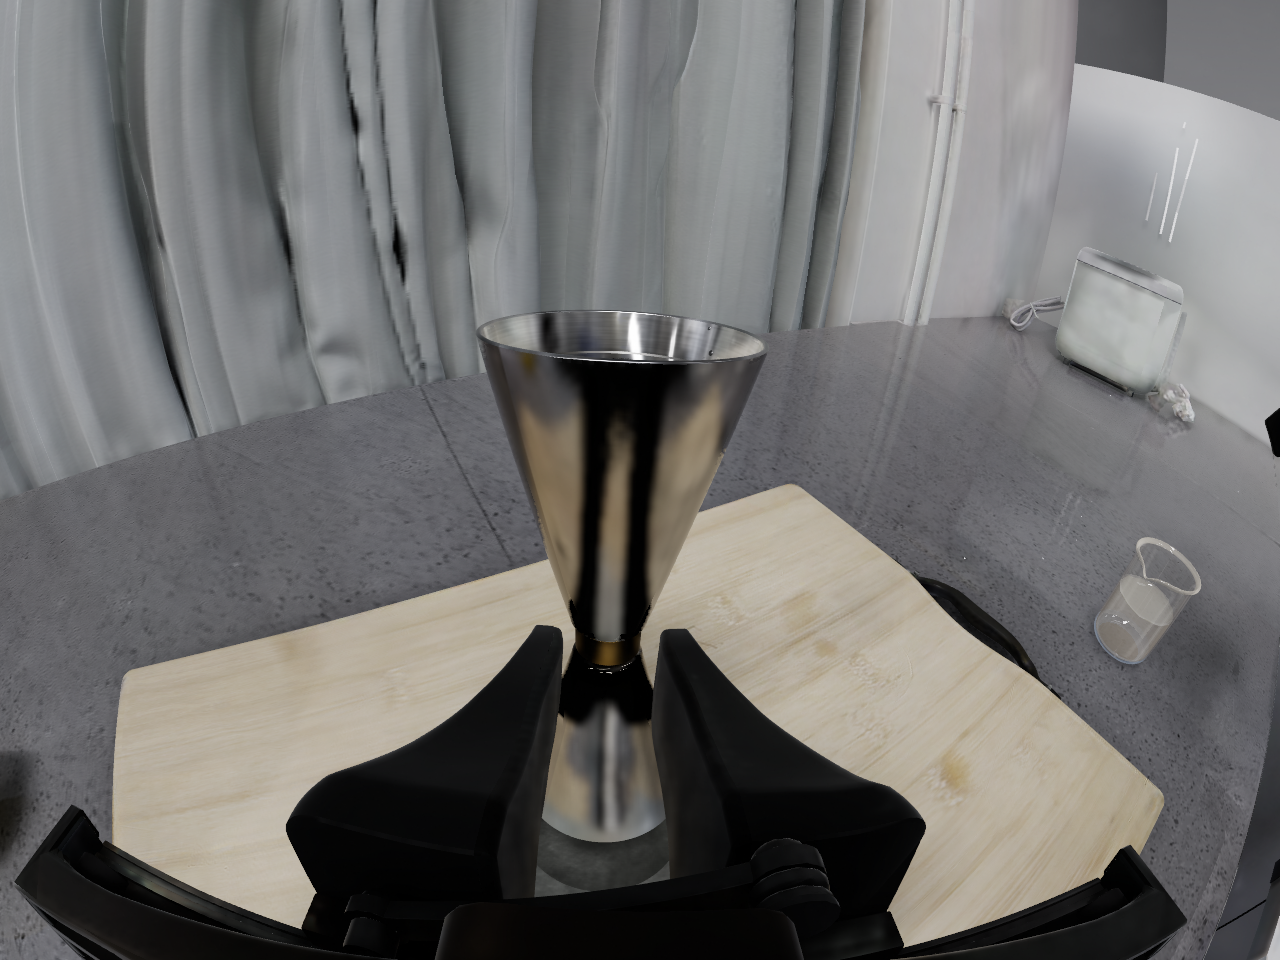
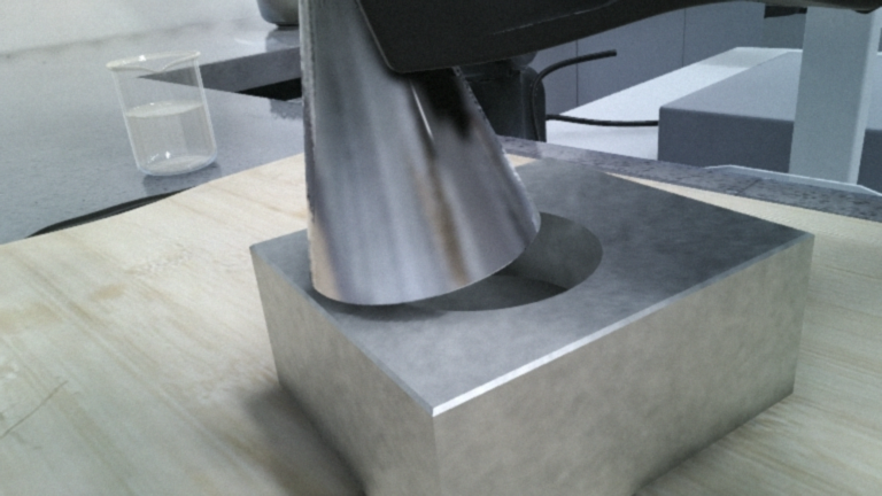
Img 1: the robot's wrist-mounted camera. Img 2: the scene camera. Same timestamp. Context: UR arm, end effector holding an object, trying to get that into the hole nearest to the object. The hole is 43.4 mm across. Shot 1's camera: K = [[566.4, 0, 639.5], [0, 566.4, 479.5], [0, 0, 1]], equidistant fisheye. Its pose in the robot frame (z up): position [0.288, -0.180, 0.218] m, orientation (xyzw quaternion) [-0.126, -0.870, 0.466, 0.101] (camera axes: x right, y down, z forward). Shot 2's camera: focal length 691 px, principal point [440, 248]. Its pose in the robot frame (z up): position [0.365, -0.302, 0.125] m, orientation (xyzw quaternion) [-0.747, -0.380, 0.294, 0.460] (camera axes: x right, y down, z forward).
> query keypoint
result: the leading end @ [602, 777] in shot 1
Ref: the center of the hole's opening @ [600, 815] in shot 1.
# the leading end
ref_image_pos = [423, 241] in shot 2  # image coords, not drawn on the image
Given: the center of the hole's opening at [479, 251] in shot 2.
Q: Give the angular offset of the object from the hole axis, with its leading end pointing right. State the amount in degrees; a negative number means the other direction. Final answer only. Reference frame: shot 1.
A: -1
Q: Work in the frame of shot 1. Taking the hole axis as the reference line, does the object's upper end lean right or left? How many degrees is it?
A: Right, 1 deg
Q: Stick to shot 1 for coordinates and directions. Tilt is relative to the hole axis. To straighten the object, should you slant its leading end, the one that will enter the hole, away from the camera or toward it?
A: away
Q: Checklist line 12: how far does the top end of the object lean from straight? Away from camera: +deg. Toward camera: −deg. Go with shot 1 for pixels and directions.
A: 9°
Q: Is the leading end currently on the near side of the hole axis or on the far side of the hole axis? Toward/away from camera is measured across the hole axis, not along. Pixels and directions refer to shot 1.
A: Far side
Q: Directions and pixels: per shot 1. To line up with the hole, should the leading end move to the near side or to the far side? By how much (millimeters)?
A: Near side, 10.0 mm
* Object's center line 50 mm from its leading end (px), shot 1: [607, 639]
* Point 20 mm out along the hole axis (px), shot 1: [600, 783]
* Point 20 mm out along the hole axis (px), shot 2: [471, 144]
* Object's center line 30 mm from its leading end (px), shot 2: [377, 74]
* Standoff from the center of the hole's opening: 3.9 mm
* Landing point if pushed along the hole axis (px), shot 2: [425, 261]
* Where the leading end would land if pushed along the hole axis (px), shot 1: [602, 783]
